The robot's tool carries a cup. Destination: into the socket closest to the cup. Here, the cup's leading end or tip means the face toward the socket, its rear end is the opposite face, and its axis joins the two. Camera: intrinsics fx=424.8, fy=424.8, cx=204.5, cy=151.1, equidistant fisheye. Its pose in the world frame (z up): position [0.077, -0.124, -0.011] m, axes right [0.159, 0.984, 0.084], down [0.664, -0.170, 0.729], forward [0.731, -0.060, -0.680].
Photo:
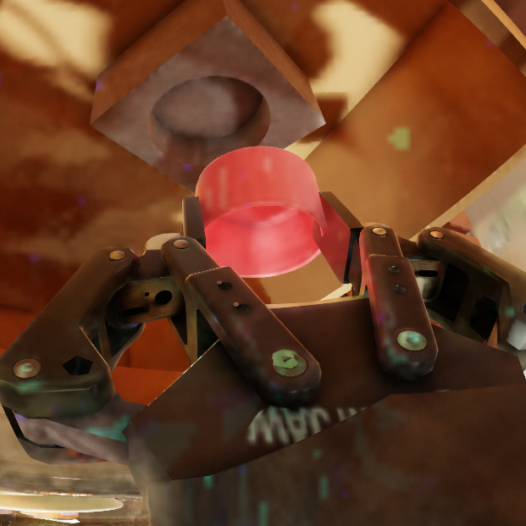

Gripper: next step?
Swing the cup's rear end 5 degrees right and 4 degrees farther from the camera, pivoting on its leading end. Shift the cup 15.4 mm left and 17.7 mm closer to the camera. Then guide it straight in.
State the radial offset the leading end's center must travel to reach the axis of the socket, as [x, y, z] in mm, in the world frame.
[-17.6, -15.5, 0.0]
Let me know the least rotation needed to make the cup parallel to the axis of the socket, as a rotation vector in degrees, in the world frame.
[-5, 4, 0]
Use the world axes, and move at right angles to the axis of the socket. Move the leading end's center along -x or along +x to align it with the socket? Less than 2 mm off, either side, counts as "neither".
-x
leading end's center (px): (255, 186)
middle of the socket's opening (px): (209, 125)
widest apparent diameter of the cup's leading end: 114 px
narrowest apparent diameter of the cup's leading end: 76 px
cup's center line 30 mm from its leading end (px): (261, 242)
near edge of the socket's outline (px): (199, 76)
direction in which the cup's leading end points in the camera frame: [0.01, -0.69, 0.72]
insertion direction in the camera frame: [-0.08, -0.73, 0.68]
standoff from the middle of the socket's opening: 24.5 mm
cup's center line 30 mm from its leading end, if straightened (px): (267, 244)
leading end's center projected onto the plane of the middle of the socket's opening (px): (247, 145)
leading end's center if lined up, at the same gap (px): (215, 166)
